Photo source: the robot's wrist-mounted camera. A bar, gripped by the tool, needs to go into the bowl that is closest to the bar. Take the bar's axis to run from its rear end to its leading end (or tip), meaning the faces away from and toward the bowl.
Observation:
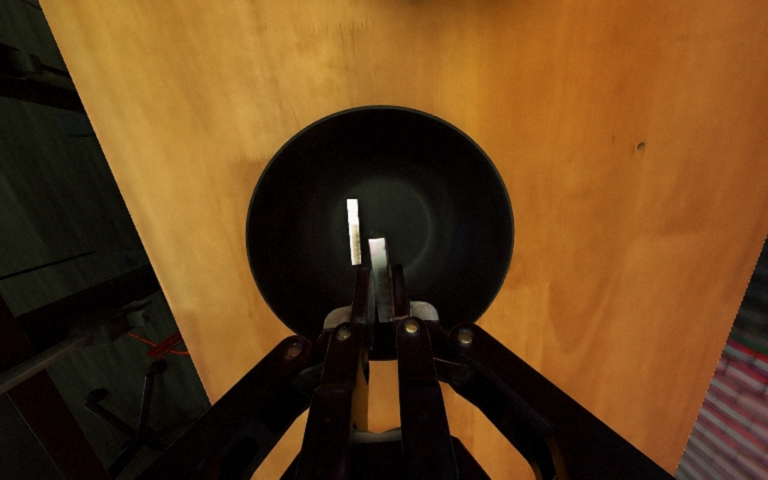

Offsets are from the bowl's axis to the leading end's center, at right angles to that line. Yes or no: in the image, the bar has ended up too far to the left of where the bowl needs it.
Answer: Yes
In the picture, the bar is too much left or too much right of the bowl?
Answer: Too much left
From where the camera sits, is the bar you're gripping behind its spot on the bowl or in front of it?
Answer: Behind
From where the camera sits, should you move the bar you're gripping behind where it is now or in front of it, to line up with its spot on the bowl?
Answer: In front
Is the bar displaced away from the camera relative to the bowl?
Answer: Yes
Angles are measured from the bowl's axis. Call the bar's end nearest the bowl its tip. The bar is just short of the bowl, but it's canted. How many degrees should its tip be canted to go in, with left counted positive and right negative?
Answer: +3°
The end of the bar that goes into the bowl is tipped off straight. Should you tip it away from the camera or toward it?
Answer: away
